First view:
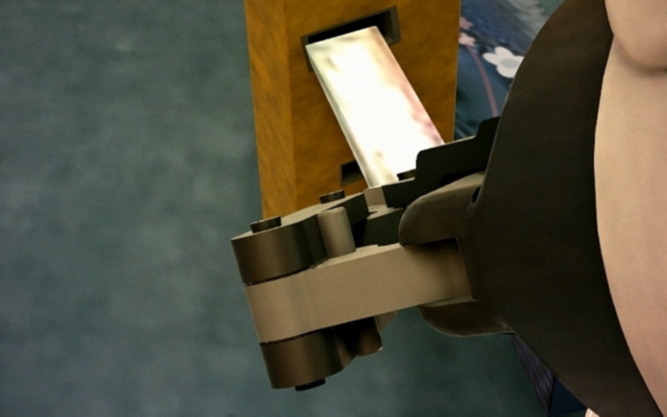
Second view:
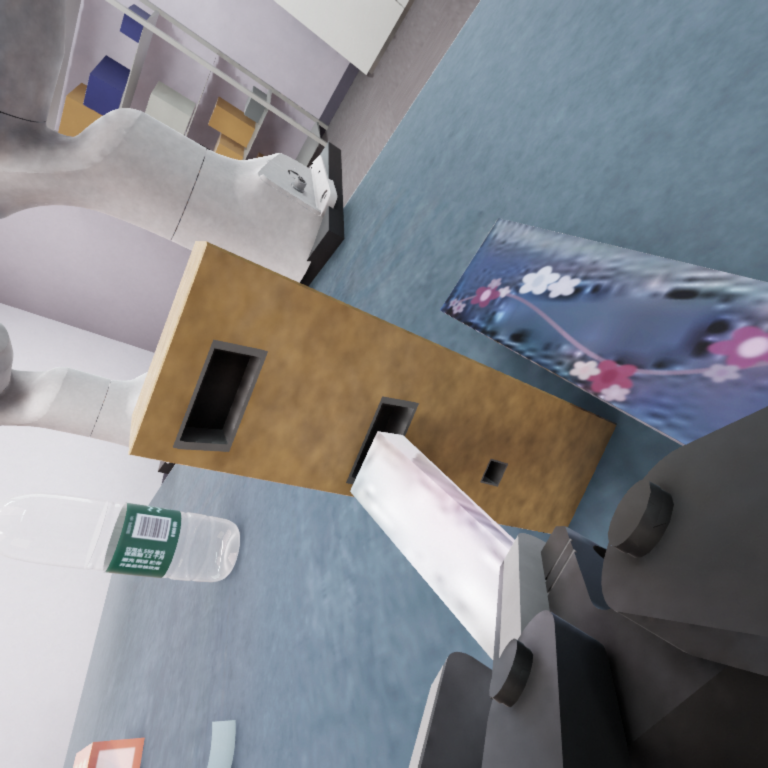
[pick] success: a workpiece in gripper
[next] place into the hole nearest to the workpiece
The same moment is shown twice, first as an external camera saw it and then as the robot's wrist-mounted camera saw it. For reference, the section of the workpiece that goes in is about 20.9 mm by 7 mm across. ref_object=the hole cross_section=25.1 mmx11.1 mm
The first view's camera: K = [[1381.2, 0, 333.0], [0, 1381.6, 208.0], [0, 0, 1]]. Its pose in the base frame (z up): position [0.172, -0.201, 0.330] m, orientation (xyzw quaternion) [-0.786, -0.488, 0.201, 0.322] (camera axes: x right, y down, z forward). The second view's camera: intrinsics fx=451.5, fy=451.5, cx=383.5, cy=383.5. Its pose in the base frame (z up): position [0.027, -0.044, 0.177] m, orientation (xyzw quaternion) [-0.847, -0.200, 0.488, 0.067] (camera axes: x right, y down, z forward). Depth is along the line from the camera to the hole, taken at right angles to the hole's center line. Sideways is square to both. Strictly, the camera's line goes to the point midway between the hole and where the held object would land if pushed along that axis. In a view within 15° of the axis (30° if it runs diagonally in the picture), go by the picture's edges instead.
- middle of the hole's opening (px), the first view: (351, 39)
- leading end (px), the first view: (341, 44)
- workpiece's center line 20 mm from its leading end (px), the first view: (370, 98)
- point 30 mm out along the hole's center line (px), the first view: (406, 107)
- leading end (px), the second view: (373, 461)
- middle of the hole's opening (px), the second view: (383, 442)
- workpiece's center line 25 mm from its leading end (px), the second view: (423, 514)
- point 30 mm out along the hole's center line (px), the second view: (438, 490)
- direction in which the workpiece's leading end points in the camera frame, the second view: [-0.50, -0.39, 0.77]
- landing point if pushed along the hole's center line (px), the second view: (367, 455)
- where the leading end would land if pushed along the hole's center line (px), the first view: (334, 35)

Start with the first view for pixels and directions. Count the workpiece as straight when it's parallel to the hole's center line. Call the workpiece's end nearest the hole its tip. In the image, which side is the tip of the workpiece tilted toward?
Right

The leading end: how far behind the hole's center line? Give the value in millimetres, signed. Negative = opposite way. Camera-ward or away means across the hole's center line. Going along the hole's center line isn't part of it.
-5.2

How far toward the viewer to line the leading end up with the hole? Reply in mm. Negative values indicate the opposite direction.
-5.2

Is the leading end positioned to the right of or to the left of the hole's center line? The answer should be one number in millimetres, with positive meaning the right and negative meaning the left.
-3.0

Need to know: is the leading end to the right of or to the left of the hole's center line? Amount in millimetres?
left, 3.0 mm

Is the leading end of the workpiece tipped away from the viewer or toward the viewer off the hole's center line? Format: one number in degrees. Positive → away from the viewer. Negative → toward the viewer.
-3.9

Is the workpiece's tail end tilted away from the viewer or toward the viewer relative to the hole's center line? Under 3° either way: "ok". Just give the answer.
away

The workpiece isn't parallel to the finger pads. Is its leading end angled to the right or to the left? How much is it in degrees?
right, 0.2°

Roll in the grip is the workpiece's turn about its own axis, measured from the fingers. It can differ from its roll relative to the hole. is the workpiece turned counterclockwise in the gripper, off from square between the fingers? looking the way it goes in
yes

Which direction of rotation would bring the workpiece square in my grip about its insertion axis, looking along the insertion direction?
Clockwise
